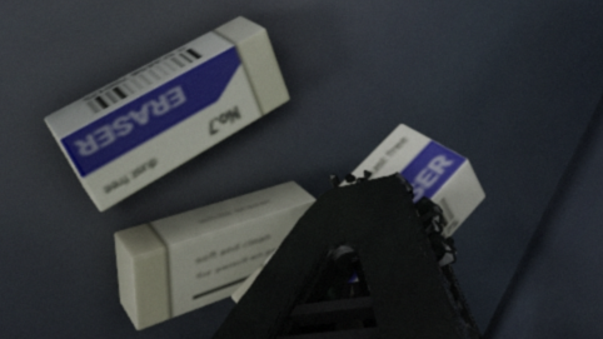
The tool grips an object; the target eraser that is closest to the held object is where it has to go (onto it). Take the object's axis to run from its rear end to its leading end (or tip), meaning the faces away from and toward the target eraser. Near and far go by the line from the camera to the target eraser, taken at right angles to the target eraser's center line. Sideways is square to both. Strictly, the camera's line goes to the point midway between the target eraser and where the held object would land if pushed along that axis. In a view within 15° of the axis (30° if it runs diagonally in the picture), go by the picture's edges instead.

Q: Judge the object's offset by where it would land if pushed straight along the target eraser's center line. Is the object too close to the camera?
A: No.
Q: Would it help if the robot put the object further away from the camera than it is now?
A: No
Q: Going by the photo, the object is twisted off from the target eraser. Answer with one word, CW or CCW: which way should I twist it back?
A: CW
